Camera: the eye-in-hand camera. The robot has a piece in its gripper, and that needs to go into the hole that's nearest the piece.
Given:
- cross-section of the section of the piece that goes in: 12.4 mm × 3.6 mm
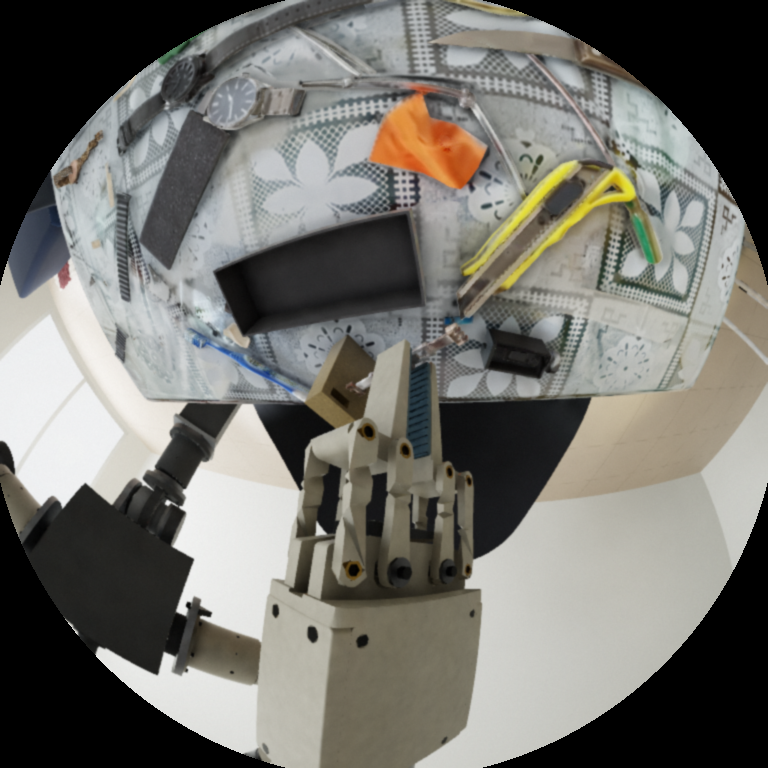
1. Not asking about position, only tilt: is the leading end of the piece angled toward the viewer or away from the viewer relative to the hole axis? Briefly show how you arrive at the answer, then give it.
If it were straight, the piece would be seen about 53° from end-on
It's seen about 48° from end-on
Its rear end leans 53 - 48 = 5° toward the viewer, so its leading end points away from the viewer
Answer: Away
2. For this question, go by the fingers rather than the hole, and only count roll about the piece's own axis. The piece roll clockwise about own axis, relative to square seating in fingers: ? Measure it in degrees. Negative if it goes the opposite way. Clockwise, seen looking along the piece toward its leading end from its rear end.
-2
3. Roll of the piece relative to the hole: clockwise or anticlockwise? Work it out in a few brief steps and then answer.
Across its leading end, its midline runs from (345, 386) to (359, 395)
Matched to the hole, that would run from (346, 384) to (359, 396)
So it's rolled about 13° anticlockwise
Answer: Anticlockwise
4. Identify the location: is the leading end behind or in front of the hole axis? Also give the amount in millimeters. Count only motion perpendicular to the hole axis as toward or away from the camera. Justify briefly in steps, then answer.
Leading end at (352, 390), hole at (340, 398)
Gap along the axis ≈ 11.5 mm
Pushed straight in, it lands at (341, 397)
Its miss has a component of 0.9 px away from the viewer
Scale that way ≈ 0.94 px/mm
Offset = 0.9 / 0.94 = 1.0 mm
Answer: 1.0 mm behind
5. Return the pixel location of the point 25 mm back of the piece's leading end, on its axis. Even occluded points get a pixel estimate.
(380, 375)
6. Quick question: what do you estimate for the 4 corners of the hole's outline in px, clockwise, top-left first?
(333, 386), (349, 401), (347, 409), (330, 394)
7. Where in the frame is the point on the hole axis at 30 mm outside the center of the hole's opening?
(372, 378)
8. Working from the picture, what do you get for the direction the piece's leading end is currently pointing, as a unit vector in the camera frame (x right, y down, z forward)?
[-0.73, 0.37, 0.58]
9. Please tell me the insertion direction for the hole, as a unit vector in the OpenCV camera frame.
[-0.75, 0.42, 0.50]
